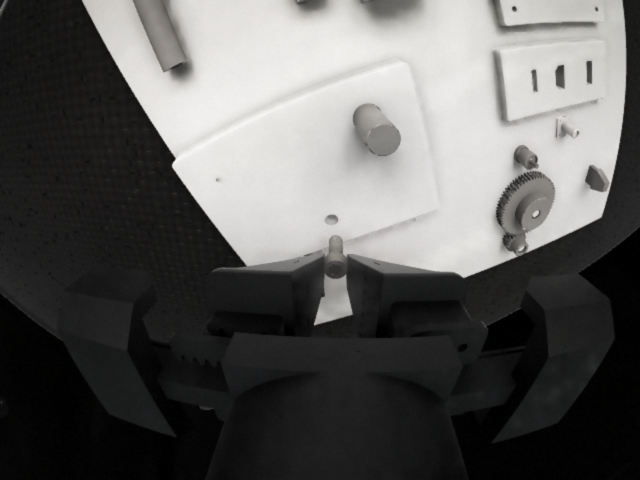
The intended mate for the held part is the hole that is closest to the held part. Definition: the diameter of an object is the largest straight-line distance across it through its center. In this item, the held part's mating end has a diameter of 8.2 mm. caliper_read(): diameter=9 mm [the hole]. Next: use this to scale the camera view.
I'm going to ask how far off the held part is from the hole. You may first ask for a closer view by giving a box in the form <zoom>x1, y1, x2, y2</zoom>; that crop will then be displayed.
<zoom>280, 190, 380, 290</zoom>
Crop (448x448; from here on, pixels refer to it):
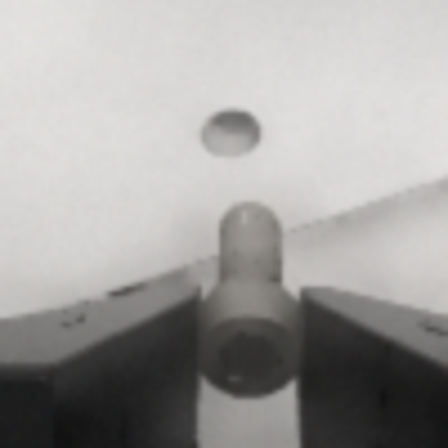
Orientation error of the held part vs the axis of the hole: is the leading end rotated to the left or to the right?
right
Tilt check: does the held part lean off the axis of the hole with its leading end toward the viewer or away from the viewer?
away
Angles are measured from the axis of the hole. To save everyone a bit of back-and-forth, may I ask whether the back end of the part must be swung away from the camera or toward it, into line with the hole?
Away
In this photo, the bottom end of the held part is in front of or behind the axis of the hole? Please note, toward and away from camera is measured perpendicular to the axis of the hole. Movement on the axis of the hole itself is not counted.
in front
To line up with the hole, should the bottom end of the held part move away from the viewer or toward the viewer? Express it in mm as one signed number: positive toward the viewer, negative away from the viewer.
-2
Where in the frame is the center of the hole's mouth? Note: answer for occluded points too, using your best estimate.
(231, 135)
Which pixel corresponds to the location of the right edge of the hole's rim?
(260, 130)
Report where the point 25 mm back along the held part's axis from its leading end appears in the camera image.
(249, 341)
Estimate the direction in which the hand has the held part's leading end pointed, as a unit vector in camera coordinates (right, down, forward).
[0.05, -0.55, 0.84]
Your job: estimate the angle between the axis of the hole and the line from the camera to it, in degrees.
37 deg
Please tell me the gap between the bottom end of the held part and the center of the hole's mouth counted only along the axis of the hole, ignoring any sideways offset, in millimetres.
23 mm
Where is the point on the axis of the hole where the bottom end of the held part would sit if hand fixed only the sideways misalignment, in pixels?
(247, 237)
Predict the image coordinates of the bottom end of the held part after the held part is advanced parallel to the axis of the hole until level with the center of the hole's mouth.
(233, 125)
